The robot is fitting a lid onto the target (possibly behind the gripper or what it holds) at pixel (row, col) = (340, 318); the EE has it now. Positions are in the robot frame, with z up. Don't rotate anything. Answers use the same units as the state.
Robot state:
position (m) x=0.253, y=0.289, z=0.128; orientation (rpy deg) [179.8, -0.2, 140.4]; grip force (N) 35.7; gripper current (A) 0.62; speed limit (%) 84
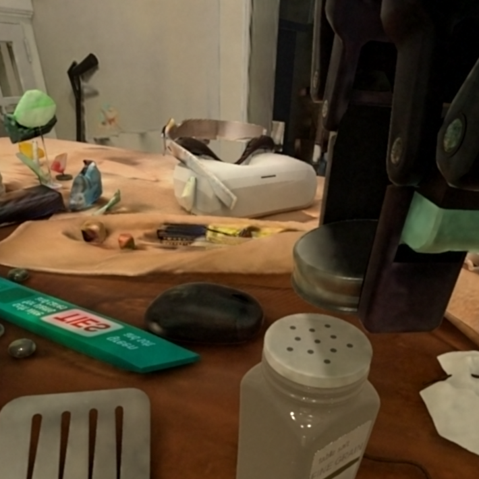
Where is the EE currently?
x=0.253, y=0.289, z=0.128

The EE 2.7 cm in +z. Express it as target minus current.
x=0.000, y=0.000, z=0.027

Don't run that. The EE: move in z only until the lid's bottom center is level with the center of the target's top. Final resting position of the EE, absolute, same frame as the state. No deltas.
x=0.253, y=0.289, z=0.101

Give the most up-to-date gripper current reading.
0.62 A
